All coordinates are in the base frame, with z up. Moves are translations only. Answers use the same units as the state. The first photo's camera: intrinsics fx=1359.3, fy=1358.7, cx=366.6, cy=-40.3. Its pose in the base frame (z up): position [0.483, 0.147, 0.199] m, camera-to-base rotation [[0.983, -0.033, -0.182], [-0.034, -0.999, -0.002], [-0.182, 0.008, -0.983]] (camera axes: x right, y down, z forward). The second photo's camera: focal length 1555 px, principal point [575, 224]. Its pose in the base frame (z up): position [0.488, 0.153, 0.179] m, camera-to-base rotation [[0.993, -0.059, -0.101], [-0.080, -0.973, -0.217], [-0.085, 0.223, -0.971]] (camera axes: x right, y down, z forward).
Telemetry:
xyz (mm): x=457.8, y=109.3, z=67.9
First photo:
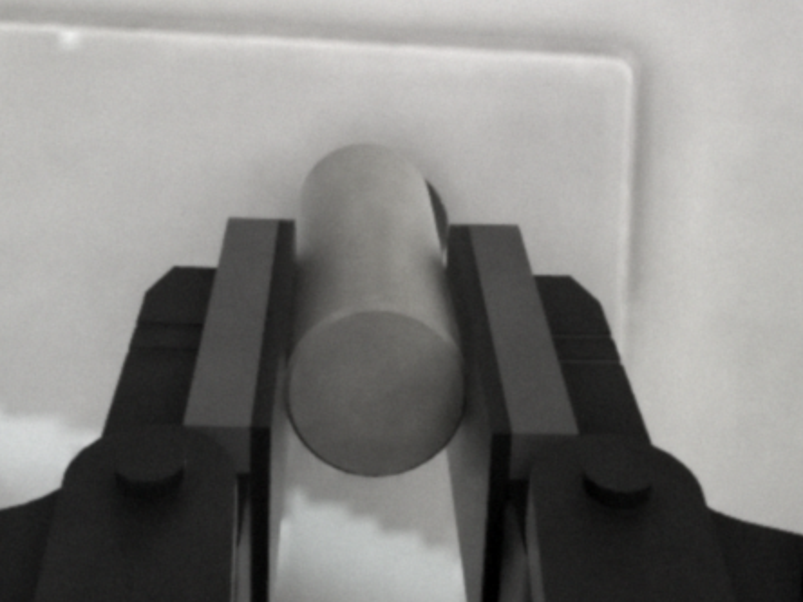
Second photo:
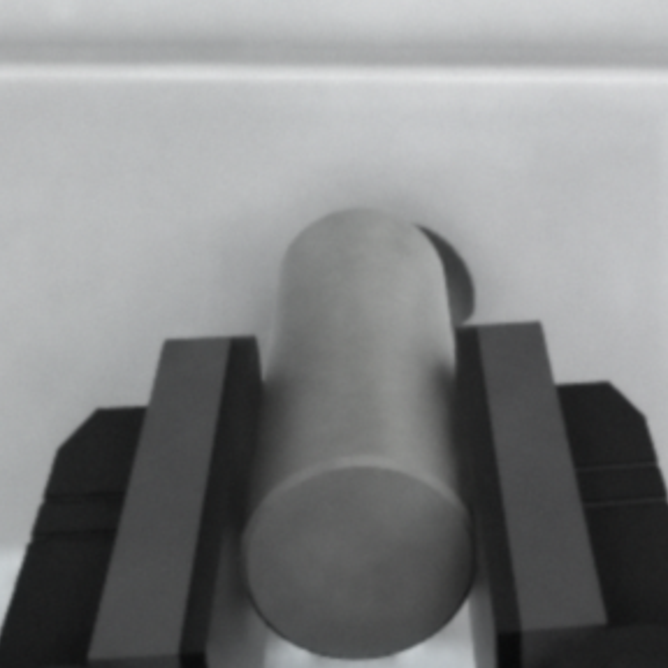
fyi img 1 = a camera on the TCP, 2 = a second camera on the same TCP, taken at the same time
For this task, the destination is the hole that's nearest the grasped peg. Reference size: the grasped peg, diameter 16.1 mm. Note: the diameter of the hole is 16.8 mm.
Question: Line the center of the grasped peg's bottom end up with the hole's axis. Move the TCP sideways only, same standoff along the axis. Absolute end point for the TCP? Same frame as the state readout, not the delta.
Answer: x=457.5, y=103.5, z=67.9
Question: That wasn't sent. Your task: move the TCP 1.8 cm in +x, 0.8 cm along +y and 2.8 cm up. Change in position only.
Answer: x=18.0, y=8.0, z=28.0
